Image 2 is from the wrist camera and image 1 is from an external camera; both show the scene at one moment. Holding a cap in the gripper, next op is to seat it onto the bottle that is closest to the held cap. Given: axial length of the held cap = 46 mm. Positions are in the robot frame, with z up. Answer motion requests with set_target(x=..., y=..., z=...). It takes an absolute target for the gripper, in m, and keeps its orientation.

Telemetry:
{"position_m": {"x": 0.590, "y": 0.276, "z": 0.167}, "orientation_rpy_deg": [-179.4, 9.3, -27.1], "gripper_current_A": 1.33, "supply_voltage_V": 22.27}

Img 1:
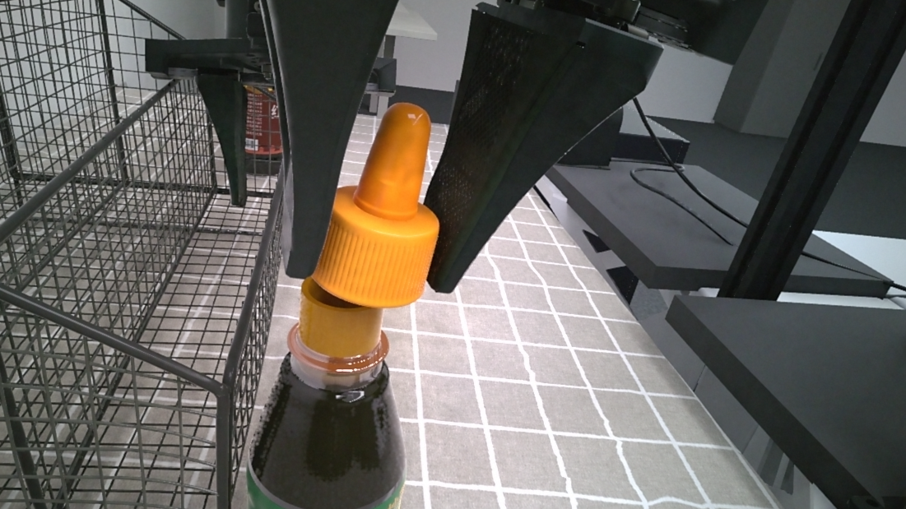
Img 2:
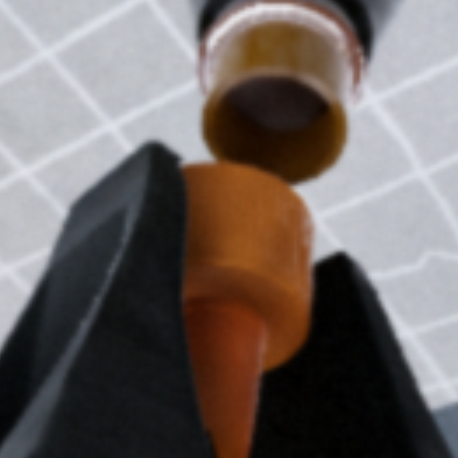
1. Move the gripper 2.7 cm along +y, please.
set_target(x=0.590, y=0.303, z=0.167)
